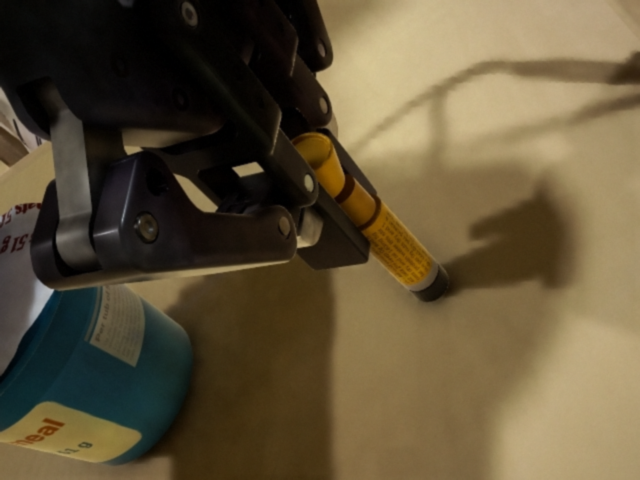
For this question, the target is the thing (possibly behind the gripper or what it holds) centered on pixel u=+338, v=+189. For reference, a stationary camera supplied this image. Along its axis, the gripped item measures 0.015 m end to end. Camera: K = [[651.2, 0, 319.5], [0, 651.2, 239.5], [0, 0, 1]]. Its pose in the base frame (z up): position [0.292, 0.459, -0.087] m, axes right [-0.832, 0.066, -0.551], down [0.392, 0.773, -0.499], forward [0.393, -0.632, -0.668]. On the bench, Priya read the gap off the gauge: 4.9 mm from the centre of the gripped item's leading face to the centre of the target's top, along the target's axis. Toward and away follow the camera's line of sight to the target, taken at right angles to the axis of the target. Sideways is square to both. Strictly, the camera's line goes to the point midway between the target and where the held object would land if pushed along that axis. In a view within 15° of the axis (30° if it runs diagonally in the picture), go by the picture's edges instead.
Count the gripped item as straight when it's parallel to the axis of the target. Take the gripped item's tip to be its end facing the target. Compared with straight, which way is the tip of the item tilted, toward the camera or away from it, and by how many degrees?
Away from the camera, 12°
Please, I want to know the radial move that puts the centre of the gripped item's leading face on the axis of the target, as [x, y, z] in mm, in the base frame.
[-3.4, 0.7, 0.0]
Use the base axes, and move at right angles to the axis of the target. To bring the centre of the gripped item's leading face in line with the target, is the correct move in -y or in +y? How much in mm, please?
0.7 mm +y
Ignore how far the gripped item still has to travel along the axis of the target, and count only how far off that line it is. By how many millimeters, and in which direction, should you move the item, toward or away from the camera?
2.1 mm toward the camera
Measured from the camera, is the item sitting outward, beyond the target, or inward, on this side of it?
Outward
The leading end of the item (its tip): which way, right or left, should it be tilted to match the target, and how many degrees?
Right, 14°
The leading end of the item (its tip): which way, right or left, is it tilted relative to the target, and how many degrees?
Left, 14°
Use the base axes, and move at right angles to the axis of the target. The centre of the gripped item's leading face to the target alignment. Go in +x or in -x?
-x
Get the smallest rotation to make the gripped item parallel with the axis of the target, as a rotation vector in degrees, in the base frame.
[5, 18, 0]
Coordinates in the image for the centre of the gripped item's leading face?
[320, 183]
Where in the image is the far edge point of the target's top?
[330, 181]
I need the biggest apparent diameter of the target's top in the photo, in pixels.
38
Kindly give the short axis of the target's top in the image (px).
24
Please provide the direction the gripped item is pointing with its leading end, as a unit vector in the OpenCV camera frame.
[0.26, 0.53, 0.80]
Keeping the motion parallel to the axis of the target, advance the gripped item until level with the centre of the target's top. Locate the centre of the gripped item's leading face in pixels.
[329, 192]
